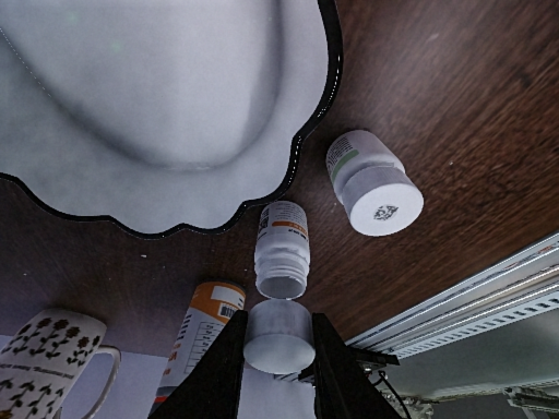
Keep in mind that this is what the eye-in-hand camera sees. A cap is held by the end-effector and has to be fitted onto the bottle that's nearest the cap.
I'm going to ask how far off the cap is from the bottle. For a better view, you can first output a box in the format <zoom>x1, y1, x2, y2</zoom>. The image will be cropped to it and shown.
<zoom>220, 260, 340, 380</zoom>
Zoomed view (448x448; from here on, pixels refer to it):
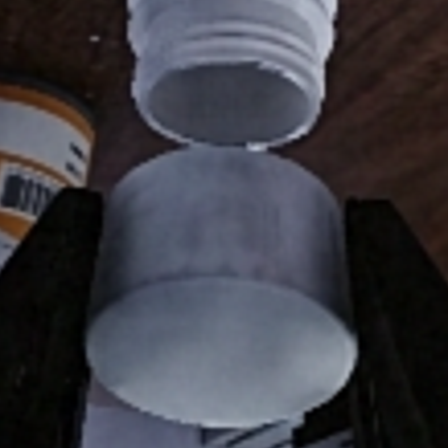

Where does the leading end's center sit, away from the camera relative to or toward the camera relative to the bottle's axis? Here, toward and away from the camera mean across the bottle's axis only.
away

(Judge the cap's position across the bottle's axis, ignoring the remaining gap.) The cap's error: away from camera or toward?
Away from the camera.

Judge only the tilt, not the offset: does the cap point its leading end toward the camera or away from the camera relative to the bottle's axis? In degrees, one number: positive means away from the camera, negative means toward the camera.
13

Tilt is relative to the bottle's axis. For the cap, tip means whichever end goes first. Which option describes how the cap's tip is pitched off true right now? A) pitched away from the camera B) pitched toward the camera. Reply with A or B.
A

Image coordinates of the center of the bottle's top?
(227, 109)

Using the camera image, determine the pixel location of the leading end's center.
(223, 225)

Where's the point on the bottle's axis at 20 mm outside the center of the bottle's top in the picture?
(222, 273)

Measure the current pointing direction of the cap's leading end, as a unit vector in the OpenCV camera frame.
[0.03, -0.44, 0.90]

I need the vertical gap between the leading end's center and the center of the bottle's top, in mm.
13.8

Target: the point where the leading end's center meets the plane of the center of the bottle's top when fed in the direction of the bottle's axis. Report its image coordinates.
(227, 119)
